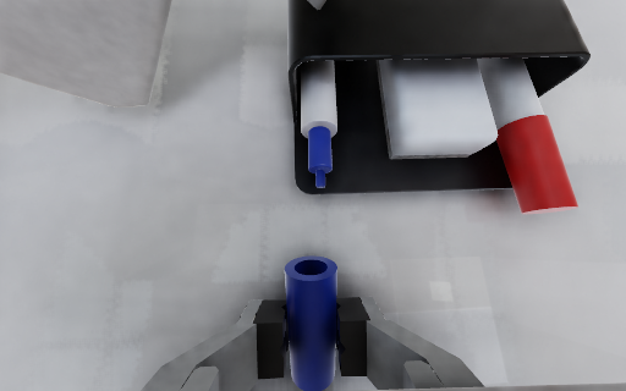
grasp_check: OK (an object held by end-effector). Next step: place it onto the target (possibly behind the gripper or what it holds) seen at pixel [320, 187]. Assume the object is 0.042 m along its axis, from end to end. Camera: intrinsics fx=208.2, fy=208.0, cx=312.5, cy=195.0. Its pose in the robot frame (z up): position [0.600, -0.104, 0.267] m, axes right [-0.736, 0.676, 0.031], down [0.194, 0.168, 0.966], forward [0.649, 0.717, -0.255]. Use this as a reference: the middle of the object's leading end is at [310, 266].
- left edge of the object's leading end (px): [284, 267]
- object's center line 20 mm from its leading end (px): [312, 317]
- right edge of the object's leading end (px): [337, 266]
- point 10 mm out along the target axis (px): [321, 209]
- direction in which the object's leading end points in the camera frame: [-0.02, -0.99, -0.13]
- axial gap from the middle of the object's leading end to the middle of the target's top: 0.033 m
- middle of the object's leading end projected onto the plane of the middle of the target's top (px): [308, 180]
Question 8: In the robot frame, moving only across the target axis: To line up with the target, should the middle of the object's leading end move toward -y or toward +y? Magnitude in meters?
+y, 0.011 m
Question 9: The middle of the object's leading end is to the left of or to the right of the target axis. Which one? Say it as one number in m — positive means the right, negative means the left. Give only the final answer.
-0.005
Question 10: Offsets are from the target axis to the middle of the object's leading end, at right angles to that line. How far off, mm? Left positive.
5 mm
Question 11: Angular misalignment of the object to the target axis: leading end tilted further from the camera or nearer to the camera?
nearer
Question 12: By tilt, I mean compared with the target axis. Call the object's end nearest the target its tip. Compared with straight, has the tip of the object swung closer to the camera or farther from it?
closer
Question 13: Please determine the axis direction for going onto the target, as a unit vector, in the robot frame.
[0.00, 0.00, -1.00]
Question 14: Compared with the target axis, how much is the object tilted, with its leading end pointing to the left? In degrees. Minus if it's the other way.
-1
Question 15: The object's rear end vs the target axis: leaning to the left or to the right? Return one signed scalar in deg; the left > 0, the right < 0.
1
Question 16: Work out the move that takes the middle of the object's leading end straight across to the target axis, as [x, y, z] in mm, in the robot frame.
[2.6, 10.5, 0.0]
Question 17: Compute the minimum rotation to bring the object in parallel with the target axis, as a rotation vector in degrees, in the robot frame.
[16, -15, 0]
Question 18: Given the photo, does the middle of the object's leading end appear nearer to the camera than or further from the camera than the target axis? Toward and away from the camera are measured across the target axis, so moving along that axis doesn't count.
nearer
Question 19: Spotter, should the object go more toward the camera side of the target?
No
